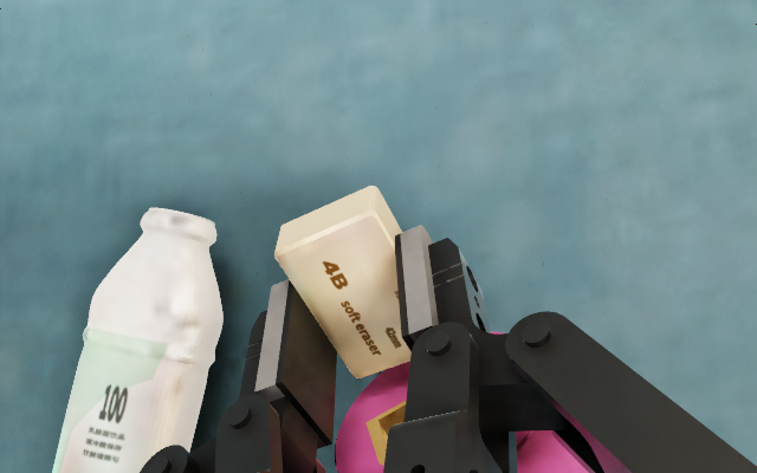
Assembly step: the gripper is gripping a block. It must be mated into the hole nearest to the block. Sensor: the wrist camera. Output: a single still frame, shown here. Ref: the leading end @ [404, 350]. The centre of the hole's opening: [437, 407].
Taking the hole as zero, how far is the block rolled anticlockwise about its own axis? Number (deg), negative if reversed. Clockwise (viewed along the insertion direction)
-16.1
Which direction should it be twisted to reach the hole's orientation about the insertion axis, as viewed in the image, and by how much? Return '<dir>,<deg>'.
counterclockwise,16.1
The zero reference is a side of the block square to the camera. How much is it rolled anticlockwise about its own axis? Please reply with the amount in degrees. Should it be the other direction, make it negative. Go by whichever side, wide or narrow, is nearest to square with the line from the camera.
-19.6
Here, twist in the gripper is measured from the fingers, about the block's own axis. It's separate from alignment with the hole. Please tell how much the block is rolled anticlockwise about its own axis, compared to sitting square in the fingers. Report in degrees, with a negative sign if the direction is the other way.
+0.1
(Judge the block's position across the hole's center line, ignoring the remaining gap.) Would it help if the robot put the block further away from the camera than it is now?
No
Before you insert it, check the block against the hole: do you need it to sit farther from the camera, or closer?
Closer
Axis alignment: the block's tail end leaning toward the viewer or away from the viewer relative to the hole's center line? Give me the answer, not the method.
Toward
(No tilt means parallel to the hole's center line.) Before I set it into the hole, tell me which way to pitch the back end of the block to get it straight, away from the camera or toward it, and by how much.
Away from the camera by 4.1°
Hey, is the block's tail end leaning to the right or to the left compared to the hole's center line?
Left
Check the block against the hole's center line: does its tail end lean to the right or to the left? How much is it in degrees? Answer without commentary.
1.8° left
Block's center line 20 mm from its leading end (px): [368, 293]
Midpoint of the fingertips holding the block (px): [364, 298]
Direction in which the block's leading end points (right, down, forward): [0.45, 0.76, 0.46]
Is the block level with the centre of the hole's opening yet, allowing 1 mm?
No
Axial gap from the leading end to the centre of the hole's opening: 6.2 mm
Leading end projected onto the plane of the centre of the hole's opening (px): [414, 368]
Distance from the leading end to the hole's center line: 20.0 mm
